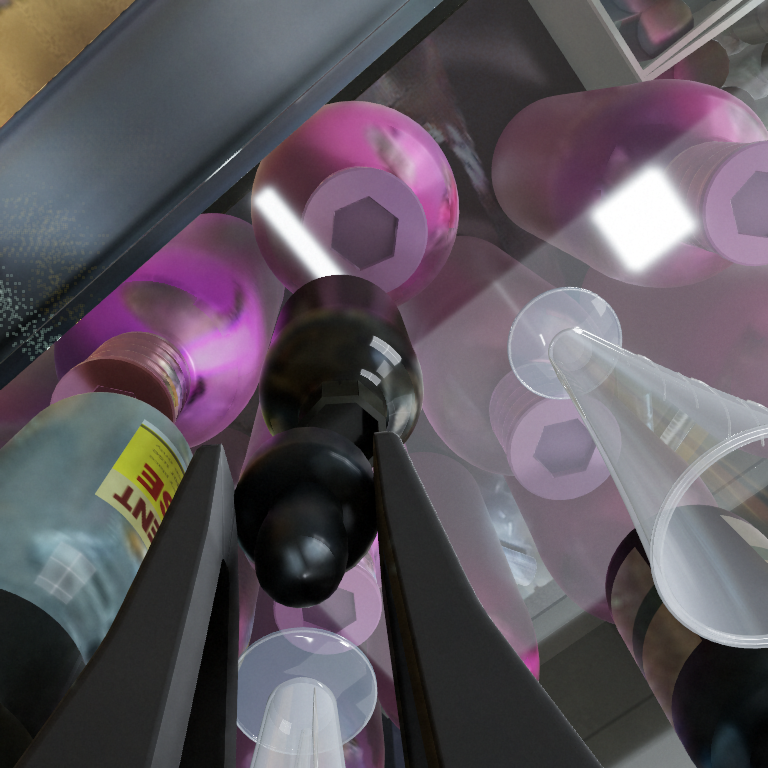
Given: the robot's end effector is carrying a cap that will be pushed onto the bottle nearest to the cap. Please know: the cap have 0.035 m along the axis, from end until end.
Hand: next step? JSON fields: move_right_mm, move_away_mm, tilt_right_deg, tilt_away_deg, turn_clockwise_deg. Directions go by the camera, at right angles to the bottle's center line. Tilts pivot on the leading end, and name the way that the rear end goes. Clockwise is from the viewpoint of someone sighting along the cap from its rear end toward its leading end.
{"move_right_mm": 5.5, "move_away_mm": -2.4, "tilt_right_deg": 0, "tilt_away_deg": 9, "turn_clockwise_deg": 0}
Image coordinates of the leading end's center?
(308, 491)
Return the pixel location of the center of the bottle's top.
(342, 437)
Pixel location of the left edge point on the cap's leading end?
(240, 490)
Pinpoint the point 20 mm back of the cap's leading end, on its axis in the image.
(303, 534)
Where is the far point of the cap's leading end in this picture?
(307, 556)
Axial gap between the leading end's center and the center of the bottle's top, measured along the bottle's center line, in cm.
1.83 cm
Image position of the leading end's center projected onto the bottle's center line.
(343, 479)
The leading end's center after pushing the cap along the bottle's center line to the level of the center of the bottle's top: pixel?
(312, 448)
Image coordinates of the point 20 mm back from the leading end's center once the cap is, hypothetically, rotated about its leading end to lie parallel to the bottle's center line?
(304, 554)
